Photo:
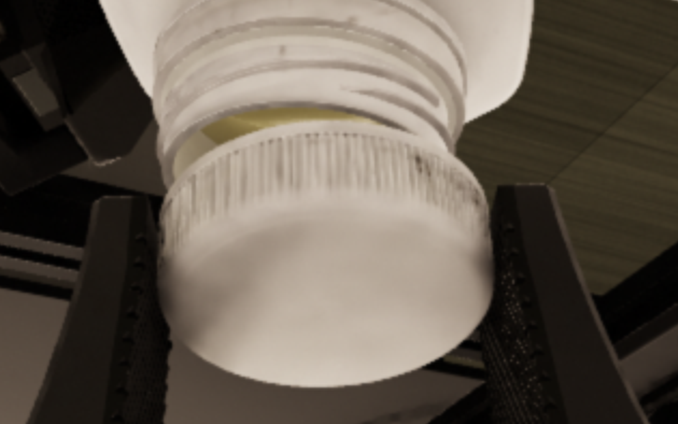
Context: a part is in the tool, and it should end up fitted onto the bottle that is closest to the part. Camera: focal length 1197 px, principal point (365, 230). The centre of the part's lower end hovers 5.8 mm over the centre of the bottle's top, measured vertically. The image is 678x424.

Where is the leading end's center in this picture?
(324, 229)
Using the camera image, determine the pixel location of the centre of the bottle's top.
(305, 184)
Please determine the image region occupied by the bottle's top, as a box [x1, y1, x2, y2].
[160, 101, 449, 252]
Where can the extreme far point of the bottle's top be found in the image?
(302, 251)
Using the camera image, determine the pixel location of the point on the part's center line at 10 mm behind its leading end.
(327, 297)
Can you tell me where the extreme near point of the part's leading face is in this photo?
(330, 118)
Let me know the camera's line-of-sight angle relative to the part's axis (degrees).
53
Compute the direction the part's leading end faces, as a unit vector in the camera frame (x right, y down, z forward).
[-0.06, -0.80, 0.60]
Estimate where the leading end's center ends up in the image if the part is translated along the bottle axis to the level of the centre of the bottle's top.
(326, 188)
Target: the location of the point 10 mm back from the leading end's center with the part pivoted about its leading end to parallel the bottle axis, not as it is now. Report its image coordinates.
(321, 303)
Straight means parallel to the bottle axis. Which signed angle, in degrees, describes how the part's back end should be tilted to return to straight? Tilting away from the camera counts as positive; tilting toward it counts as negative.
+8°
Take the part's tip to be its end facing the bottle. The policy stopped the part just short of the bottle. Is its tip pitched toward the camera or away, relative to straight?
Its tip is pitched away from the camera.
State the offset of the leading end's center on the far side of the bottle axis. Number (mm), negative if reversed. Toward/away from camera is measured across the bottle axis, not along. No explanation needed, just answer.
+0.6
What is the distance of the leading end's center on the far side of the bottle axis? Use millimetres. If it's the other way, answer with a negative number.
+0.6
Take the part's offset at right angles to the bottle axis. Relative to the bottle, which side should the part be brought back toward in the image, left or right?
Left
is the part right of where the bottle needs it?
yes
